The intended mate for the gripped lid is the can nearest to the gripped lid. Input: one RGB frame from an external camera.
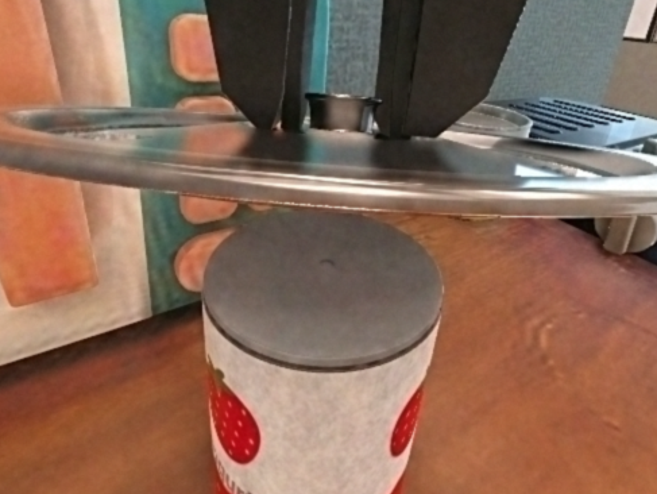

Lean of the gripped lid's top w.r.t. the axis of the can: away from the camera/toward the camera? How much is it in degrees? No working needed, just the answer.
13.2° away
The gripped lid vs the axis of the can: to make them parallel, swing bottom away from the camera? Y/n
Yes
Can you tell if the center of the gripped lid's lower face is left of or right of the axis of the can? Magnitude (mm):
0.7 mm right
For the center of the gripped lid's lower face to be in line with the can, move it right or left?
Left
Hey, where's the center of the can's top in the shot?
(326, 263)
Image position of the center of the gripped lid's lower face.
(339, 152)
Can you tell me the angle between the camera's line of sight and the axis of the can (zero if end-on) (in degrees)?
55.0
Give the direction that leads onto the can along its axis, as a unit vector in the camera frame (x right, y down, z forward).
[-0.09, 0.93, 0.36]
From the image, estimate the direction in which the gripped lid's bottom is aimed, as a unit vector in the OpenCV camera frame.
[-0.08, 0.99, 0.14]
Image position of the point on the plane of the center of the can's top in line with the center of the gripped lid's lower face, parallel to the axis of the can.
(329, 263)
